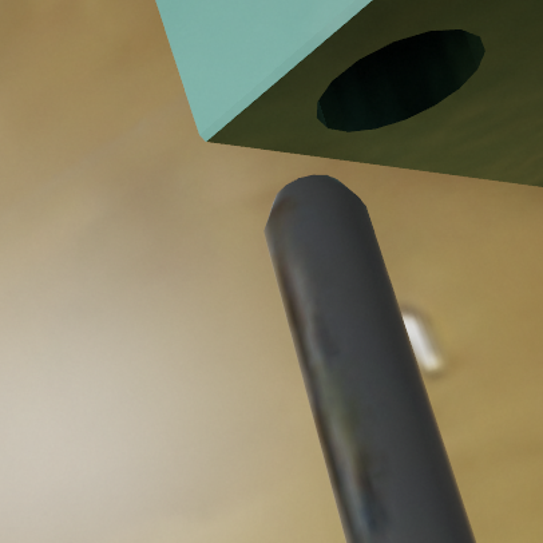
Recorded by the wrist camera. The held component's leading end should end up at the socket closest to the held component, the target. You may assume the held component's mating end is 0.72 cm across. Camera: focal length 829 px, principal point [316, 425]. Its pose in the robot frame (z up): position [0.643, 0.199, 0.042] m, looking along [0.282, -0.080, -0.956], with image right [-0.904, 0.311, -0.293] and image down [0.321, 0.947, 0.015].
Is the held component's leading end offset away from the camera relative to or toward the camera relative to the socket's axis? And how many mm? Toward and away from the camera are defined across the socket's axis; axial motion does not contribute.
toward, 3.8 mm
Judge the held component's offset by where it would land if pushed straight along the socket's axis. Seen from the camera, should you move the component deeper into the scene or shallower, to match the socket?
Deeper
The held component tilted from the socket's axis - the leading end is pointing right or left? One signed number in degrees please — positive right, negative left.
0
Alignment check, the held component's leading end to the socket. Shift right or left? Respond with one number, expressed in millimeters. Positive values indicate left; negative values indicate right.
-8.6
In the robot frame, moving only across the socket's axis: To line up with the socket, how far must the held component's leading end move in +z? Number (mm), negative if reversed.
-4.9
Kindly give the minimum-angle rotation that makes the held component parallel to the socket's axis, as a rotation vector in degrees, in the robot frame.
[-16, 0, -2]
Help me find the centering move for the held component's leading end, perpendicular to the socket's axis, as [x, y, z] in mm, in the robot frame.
[-8.0, 0.0, -4.9]
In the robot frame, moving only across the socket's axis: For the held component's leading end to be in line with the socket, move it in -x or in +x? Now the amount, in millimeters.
-x, 8.0 mm
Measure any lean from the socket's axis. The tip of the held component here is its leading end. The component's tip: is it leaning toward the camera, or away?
away
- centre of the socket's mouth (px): [399, 85]
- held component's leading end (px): [308, 199]
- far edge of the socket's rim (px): [405, 119]
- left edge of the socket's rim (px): [316, 118]
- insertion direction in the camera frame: [-0.31, -0.95, 0.08]
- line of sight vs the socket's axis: 66°
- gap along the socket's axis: 6.7 mm
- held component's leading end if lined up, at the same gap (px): [429, 171]
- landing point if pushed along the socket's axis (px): [277, 108]
